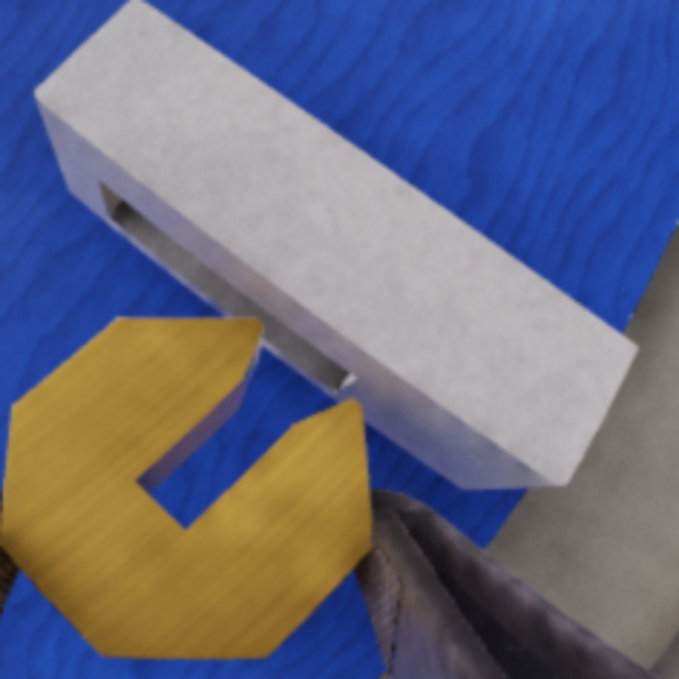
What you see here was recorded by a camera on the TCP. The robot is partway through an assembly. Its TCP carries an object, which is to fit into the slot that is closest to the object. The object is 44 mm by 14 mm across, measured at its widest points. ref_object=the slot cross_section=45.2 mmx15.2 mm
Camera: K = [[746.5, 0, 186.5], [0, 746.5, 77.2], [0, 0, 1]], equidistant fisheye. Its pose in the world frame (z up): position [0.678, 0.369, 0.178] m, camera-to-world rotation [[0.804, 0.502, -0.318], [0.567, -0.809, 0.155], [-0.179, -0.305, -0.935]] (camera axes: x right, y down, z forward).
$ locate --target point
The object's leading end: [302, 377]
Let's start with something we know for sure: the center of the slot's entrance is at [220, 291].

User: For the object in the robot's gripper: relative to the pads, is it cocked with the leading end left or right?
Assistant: Right

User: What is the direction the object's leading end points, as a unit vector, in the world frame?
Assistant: [0.16, 0.91, -0.39]

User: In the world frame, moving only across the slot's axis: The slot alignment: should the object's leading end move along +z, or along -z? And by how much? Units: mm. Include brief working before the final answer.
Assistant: Move right ≈ -16.7 mm, along [1.00, -0.07, -0.05]
Move to the far side ≈ 3.8 mm, along [-0.06, -0.28, -0.96]
z: -16.7 × -0.05 + 3.8 × -0.96 = -2.8 mm
Final answer: 2.8 mm -z

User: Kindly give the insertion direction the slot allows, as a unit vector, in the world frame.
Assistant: [0.05, 0.96, -0.28]

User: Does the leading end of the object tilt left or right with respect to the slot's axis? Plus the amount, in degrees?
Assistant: 6° right

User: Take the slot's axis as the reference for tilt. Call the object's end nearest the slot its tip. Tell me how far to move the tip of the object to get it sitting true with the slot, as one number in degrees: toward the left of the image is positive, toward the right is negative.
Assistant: 6°

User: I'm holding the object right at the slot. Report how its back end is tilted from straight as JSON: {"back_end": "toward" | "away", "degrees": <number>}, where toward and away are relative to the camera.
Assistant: {"back_end": "toward", "degrees": 6}

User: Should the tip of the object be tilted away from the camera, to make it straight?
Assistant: No

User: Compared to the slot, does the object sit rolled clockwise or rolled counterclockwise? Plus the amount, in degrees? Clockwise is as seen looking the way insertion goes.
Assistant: 8° counterclockwise

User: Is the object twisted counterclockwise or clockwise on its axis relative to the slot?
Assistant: Counterclockwise

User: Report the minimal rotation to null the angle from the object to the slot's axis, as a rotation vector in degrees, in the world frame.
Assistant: [7, 1, 6]

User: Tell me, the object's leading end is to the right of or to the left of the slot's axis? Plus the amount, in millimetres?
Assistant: 16.7 mm right

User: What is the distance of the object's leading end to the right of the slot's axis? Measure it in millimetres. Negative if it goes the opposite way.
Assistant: 16.7
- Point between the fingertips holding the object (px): [186, 534]
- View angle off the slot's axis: 77°
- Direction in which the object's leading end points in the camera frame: [0.71, -0.54, 0.46]
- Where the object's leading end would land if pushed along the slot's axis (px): [316, 358]
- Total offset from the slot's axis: 17.1 mm
